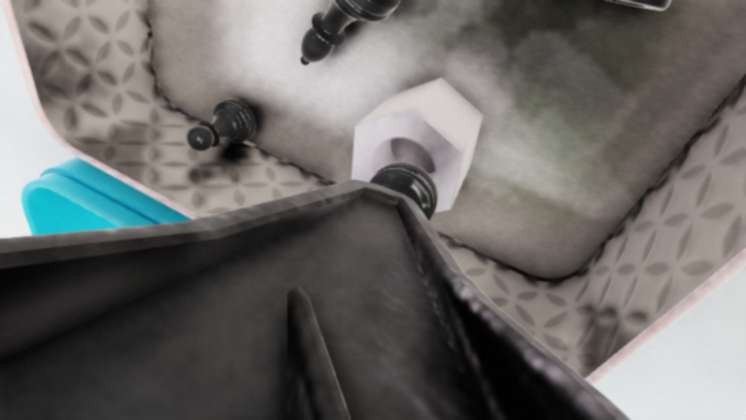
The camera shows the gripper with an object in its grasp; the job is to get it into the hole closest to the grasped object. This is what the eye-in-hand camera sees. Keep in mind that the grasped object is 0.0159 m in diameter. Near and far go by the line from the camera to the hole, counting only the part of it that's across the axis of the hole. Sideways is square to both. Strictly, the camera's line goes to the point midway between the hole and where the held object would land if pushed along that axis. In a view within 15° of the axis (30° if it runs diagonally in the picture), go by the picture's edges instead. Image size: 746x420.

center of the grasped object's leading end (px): (404, 192)
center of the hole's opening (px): (402, 168)
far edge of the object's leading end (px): (388, 215)
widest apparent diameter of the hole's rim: 67 px
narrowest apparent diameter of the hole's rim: 57 px
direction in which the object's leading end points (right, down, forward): [0.38, -0.50, 0.78]
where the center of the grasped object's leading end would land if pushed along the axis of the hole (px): (418, 172)

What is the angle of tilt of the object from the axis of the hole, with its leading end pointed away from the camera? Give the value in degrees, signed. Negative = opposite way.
0

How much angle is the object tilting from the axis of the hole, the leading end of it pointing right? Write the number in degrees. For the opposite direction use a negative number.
0

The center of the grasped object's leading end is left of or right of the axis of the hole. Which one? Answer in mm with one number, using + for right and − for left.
3.8
